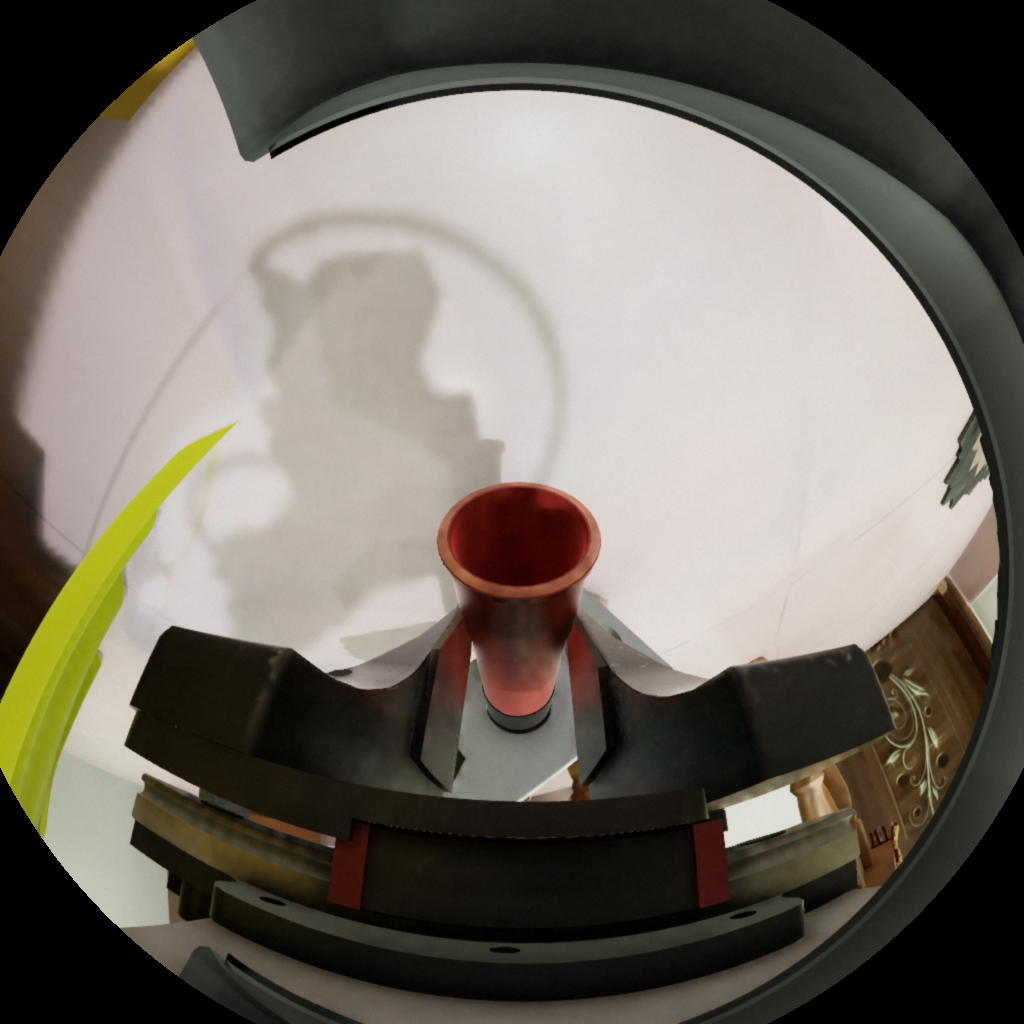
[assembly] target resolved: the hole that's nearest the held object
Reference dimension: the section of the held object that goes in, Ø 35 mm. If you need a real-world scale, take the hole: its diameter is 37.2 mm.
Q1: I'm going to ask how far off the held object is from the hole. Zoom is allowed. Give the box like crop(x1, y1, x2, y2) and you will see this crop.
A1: crop(430, 580, 680, 830)
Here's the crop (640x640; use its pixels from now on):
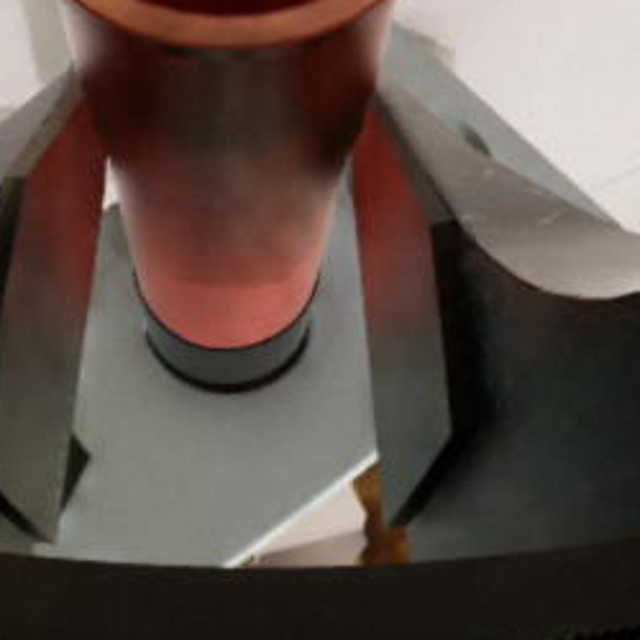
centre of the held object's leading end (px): (226,307)
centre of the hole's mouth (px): (228,315)
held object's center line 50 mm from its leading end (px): (227,203)
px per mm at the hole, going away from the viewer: 4.1
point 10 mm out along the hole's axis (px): (228,299)
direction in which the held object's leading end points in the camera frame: [0.01, 0.75, 0.66]
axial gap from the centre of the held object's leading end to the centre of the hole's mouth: 10 mm
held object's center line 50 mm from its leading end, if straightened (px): (230,208)

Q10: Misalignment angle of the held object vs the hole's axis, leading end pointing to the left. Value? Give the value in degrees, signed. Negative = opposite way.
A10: -1

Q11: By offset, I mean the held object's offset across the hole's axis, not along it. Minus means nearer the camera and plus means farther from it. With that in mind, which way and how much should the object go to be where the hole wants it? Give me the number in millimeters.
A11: +2 mm

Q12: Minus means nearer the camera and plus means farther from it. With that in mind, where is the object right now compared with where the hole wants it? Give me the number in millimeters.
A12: -2 mm
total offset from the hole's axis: 2 mm
